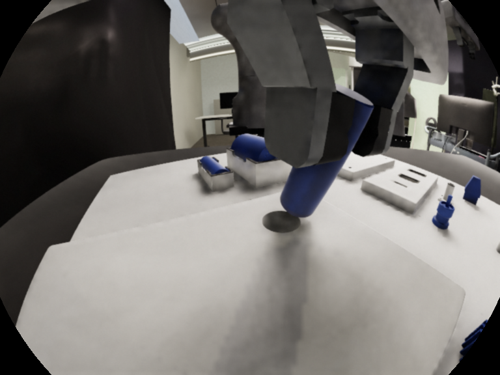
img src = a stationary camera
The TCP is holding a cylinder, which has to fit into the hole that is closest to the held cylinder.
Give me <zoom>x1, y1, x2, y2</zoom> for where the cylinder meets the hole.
<zoom>220, 140, 340, 260</zoom>
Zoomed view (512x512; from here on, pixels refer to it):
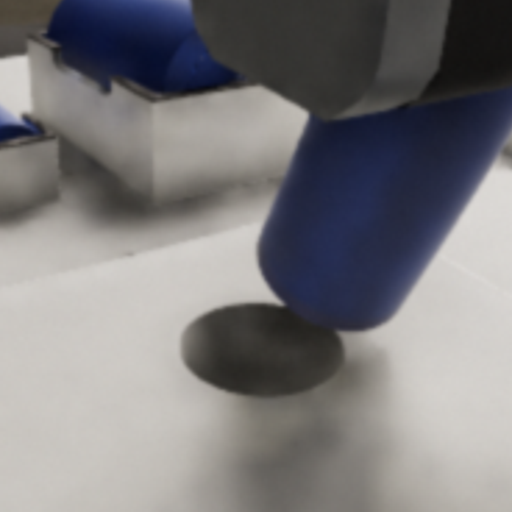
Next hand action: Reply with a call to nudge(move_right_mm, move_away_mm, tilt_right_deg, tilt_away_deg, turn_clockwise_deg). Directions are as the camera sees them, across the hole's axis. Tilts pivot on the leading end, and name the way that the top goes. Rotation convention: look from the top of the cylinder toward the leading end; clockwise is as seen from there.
nudge(-6.5, -4.1, -15, 20, 0)
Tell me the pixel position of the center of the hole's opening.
(261, 345)
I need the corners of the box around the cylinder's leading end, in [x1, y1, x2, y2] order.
[255, 209, 404, 334]
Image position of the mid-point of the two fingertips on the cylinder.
(494, 72)
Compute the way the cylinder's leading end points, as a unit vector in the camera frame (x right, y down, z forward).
[-0.16, 0.68, 0.72]
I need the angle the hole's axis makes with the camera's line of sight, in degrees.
56°
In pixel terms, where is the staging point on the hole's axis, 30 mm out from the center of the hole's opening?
(274, 53)
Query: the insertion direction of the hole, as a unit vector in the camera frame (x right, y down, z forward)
[0.03, 0.91, 0.41]
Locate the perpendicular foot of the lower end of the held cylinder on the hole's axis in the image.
(265, 283)
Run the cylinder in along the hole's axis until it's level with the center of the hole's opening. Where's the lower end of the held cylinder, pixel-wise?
(325, 328)
